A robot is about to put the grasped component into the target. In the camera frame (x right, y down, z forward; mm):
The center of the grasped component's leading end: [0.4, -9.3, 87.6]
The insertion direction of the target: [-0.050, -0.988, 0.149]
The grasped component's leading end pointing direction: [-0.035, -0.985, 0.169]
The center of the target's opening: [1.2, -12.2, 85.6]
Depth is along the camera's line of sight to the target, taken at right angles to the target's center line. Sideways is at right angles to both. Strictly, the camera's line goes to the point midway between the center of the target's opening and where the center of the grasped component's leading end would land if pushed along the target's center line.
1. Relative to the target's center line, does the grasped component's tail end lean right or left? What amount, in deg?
1 deg left

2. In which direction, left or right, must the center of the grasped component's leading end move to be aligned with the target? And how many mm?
1.0 mm right

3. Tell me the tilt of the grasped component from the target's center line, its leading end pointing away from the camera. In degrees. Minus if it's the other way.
1

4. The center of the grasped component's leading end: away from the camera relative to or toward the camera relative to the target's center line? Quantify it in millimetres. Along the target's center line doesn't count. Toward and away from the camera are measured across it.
2.4 mm away
